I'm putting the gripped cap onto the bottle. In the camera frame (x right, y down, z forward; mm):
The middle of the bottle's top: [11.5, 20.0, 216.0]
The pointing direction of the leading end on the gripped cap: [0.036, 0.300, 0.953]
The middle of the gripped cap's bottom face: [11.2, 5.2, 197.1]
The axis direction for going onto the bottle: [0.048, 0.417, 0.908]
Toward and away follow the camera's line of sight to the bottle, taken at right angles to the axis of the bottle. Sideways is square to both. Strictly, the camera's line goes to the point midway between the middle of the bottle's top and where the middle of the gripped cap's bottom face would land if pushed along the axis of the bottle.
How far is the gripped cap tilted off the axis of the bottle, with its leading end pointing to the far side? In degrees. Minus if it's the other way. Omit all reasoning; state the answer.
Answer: 7
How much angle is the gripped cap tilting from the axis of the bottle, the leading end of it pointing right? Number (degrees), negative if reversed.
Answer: -1
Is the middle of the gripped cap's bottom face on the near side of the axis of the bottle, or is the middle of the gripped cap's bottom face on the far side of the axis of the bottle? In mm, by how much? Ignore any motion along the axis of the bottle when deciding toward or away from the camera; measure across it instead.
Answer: Far side, 6 mm
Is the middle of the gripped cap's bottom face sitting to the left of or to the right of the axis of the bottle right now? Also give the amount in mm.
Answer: Right, 1 mm
